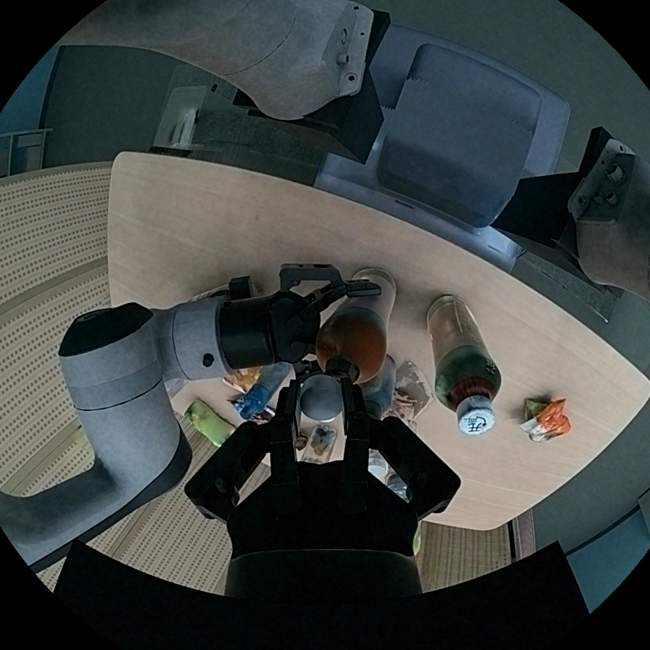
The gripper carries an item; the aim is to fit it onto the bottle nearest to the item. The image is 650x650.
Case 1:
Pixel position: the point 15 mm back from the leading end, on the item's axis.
(321, 404)
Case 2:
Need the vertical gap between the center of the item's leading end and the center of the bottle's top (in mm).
11.7 mm
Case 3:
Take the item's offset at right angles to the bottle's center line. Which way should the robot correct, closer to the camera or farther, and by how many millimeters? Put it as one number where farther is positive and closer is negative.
-4.2 mm
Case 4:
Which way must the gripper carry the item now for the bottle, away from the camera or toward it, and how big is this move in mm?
Toward the camera, 4.2 mm.
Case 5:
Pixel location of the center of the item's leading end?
(321, 390)
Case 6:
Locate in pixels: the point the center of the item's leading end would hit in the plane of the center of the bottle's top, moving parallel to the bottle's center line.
(325, 381)
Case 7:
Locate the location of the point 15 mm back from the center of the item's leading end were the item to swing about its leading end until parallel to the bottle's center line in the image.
(315, 404)
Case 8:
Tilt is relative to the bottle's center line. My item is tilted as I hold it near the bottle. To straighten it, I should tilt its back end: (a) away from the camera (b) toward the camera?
a
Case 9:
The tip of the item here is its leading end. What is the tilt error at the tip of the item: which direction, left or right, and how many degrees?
Left, 15°
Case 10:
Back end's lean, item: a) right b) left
a
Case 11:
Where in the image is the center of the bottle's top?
(337, 381)
